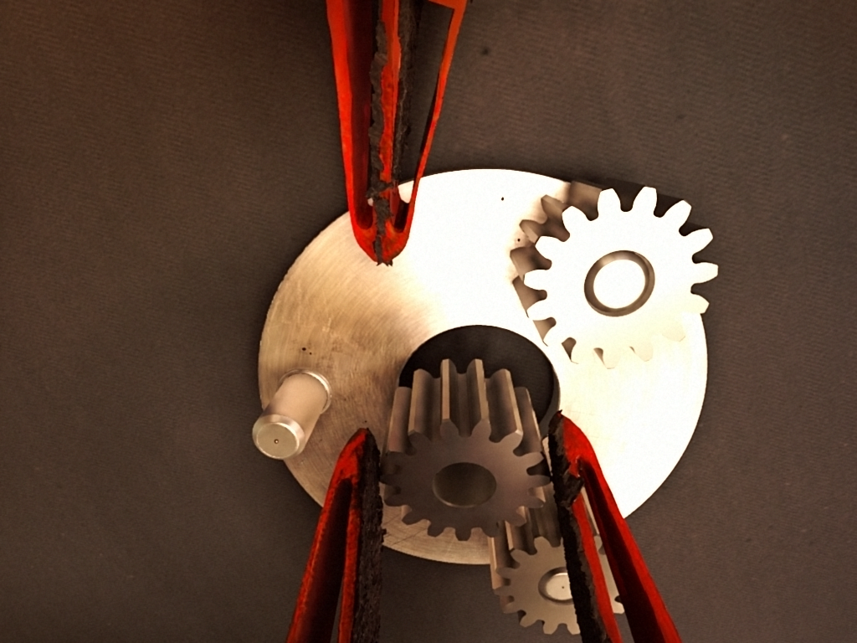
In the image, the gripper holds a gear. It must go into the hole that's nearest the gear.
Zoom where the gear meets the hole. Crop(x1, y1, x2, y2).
crop(360, 260, 670, 570)
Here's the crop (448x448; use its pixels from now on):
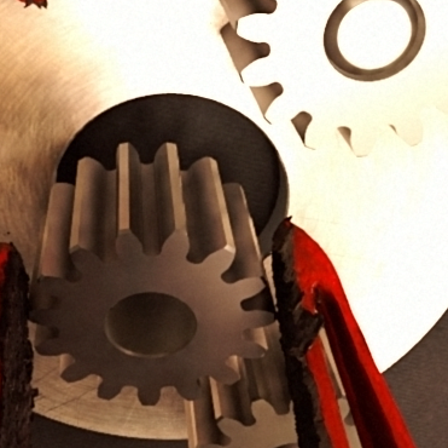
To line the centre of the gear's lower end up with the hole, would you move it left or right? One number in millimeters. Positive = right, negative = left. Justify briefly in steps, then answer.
Leading end at [145, 227], hole at [169, 203]
Gap along the axis ≈ 8.9 mm
Pushed straight in, it lands at [144, 204]
Its miss has a component of 24.2 px left
Scale that way ≈ 4.64 px/mm
Offset = 24.2 / 4.64 = 5.2 mm
Answer: 5.2
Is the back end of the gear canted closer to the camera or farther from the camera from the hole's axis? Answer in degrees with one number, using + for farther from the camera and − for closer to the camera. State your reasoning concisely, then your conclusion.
If it were straight, the gear would be seen about 33° from end-on
It's seen about 40° from end-on
Its back end leans 40 - 33 = 7° farther from the camera, so its leading end points closer to the camera
Answer: 7
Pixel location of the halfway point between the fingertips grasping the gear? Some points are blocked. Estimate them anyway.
[145, 251]
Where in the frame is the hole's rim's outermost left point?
[52, 210]
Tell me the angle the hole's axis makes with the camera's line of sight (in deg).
31°
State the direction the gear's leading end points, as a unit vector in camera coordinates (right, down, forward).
[0.03, -0.48, 0.88]
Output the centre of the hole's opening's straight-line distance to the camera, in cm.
14.6 cm
